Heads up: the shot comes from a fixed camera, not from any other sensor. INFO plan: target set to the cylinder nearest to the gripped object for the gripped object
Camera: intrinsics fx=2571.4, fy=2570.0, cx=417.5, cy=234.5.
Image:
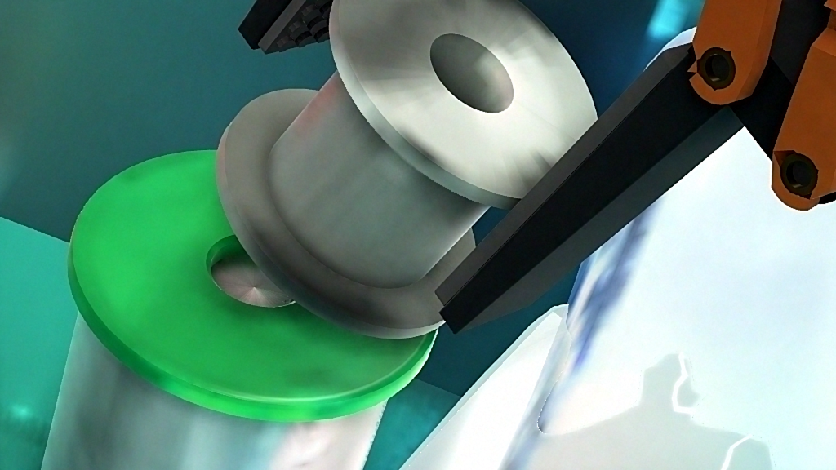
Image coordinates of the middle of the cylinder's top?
[259, 270]
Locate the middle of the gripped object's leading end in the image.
[344, 216]
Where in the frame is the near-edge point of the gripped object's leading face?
[313, 314]
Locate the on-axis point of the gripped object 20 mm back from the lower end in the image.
[406, 145]
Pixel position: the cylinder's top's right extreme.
[441, 323]
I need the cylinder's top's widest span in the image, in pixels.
379 px
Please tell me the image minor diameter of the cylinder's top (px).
244 px
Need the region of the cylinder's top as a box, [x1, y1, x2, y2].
[71, 147, 442, 405]
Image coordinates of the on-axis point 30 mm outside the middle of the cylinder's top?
[296, 136]
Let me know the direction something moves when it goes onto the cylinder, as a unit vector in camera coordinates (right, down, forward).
[-0.25, 0.74, 0.62]
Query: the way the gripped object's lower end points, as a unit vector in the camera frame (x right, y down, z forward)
[-0.53, 0.57, 0.62]
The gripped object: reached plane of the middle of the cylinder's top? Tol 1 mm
No
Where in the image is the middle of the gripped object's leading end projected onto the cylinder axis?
[277, 203]
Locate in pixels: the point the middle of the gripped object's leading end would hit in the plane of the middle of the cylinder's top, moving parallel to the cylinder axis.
[324, 281]
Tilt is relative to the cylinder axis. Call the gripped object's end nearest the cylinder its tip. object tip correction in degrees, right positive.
18.9
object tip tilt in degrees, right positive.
-18.9
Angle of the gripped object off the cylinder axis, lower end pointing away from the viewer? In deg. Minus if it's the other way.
3.7
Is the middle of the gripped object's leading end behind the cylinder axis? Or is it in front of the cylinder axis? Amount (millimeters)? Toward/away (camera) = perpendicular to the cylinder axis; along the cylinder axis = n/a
Behind, 1.8 mm
